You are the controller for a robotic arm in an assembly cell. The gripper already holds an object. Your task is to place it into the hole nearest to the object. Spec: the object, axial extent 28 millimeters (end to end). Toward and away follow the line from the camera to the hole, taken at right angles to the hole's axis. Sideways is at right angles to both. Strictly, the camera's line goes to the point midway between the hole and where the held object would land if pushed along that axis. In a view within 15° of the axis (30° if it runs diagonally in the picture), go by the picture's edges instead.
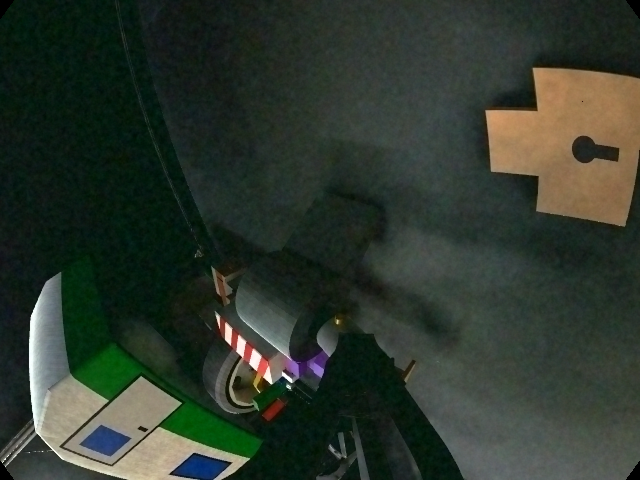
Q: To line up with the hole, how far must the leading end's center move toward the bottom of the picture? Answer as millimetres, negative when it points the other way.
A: 0

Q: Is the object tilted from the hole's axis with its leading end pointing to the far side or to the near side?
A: Far side

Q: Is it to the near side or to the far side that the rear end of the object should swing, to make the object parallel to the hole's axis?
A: Far side
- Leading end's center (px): (332, 328)
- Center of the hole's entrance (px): (322, 323)
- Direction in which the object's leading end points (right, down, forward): [-0.56, -0.46, 0.69]
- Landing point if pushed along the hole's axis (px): (322, 322)
